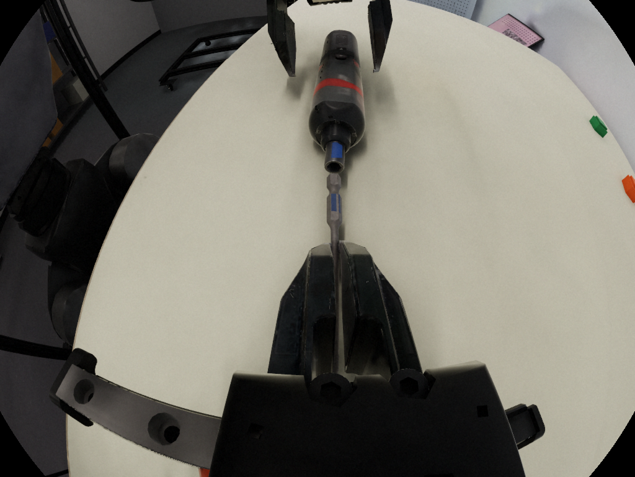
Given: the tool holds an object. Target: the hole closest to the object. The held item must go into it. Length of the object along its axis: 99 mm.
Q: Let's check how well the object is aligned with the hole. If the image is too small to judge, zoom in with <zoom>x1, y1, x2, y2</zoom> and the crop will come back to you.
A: <zoom>270, 140, 380, 250</zoom>
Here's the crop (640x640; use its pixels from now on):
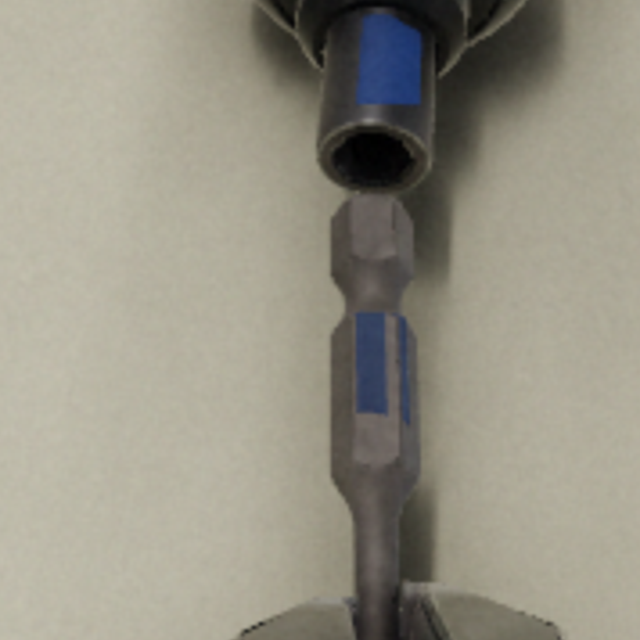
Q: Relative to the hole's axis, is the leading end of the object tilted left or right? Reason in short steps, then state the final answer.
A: Leading end at (370, 210)
30 mm back along its center line: (376, 532)
If it were straight, that would be at (349, 522)
The difference has a component of 27.5 px right
At about 13.22 px/mm, that's 27.5 / 13.22 = 2.1 mm
Its rear end leans asin(2.1 / 30) = 4° that way, so its leading end points left
Final answer: left
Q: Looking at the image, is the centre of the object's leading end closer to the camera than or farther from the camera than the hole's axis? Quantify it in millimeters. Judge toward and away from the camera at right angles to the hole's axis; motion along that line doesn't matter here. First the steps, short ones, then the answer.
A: Leading end at (370, 210), hole at (373, 160)
Gap along the axis ≈ 6.3 mm
Pushed straight in, it lands at (374, 156)
Its miss has a component of 4.5 px closer to the camera
Scale that way ≈ 7.37 px/mm
Offset = 4.5 / 7.37 = 0.6 mm
Final answer: 0.6 mm closer
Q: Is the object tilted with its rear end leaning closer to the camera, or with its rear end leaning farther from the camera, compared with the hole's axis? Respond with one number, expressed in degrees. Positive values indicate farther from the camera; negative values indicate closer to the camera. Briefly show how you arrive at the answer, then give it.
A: If it were straight, the object would be seen about 51° from end-on
It's seen about 54° from end-on
Its rear end leans 54 - 51 = 3° farther from the camera, so its leading end points closer to the camera
Final answer: 3
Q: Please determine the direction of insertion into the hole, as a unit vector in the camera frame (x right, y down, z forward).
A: [0.09, -0.91, 0.42]
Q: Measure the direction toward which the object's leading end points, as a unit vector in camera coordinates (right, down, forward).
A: [0.02, -0.93, 0.37]
